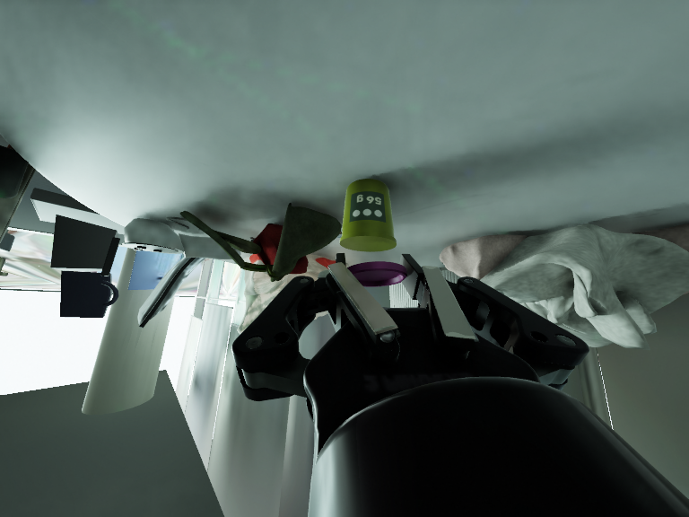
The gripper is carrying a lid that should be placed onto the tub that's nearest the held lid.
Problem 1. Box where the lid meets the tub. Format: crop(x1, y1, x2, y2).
crop(310, 200, 440, 330)
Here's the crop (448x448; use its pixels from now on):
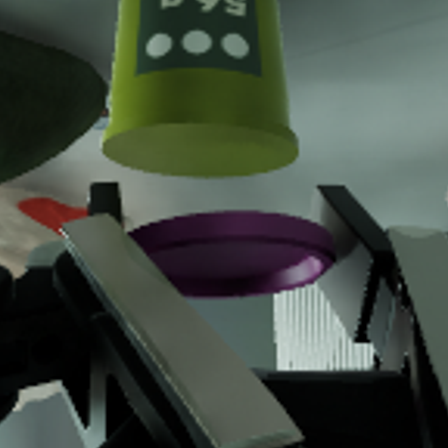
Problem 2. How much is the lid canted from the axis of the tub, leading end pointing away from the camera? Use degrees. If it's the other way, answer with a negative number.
9
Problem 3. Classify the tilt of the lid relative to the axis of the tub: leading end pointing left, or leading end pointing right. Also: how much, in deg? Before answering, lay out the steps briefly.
Leading end at (221, 248)
10 mm back along its center line: (224, 289)
If it were straight, that would be at (220, 290)
The difference has a component of 3.6 px right
At about 4.43 px/mm, that's 3.6 / 4.43 = 0.8 mm
Its rear end leans asin(0.8 / 10) = 5° that way, so its leading end points left
So: Left, 5°
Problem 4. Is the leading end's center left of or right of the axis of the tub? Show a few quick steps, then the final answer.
Leading end at (221, 248), tub at (198, 154)
Gap along the axis ≈ 22.3 mm
Pushed straight on, it lands at (224, 155)
Its miss has a component of 25.9 px right
Scale that way ≈ 4.22 px/mm
Offset = 25.9 / 4.22 = 6.1 mm
So: Right
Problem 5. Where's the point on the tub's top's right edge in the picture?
(299, 156)
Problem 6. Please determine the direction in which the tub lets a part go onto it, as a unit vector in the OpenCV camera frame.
[0.06, -0.98, 0.20]
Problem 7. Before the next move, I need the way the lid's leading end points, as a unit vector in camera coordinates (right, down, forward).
[0.00, -0.93, 0.37]
